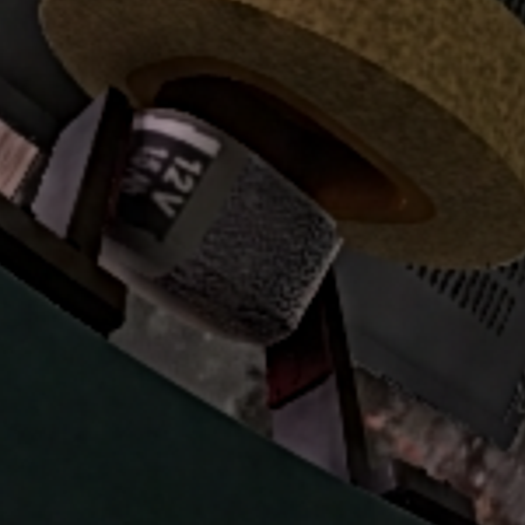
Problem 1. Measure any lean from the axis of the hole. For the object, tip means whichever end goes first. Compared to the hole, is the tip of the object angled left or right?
Right.

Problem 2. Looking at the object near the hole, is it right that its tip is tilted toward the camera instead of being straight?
No

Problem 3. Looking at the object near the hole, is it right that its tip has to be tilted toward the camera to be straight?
Yes

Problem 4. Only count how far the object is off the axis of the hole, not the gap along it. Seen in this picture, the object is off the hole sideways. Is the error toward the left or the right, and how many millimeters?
Toward the left, 6 mm
